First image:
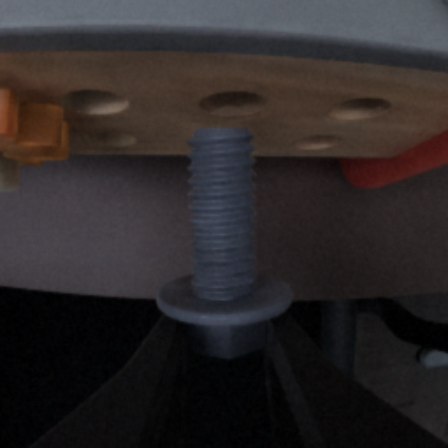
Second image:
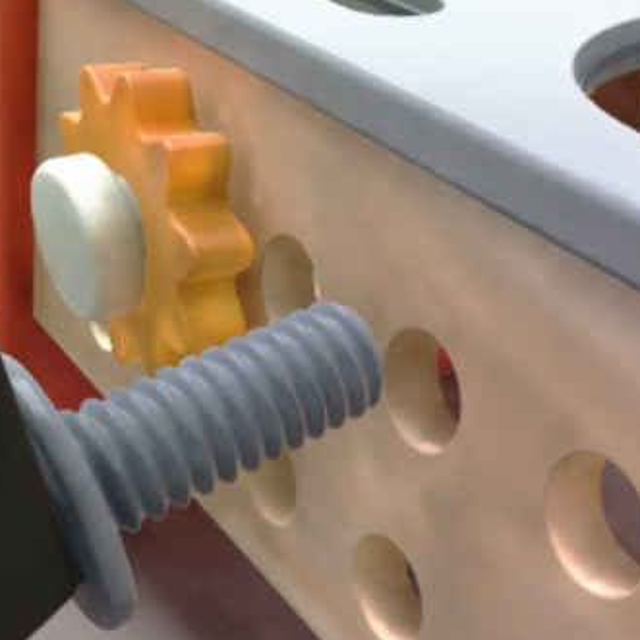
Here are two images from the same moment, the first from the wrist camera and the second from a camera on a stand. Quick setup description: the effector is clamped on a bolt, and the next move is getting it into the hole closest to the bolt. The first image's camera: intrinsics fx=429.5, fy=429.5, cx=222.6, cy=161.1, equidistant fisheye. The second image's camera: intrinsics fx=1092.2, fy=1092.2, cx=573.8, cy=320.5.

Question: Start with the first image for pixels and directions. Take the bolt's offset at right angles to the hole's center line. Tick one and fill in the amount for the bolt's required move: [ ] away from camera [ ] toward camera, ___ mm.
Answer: Away from camera, 6.3 mm

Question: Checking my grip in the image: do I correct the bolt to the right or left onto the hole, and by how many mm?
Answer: Right, 2.6 mm

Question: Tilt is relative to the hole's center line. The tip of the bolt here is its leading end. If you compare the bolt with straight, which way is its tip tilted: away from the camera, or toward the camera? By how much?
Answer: Toward the camera, 15 degrees

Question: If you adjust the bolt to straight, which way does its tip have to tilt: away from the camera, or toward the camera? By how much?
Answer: Away from the camera, 15 degrees
